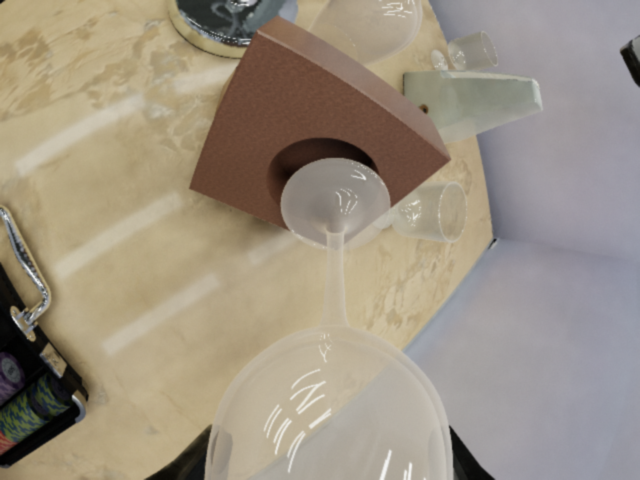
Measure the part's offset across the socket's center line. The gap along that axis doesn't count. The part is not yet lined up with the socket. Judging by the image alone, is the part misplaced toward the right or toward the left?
Toward the right
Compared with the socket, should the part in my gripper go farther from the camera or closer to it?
It should go closer to the camera.
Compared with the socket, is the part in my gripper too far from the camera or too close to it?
It's too far from the camera.
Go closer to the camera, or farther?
Closer.
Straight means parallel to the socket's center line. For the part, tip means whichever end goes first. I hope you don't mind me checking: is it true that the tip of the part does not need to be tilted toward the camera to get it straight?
No
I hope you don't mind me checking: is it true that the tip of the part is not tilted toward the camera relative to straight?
Yes
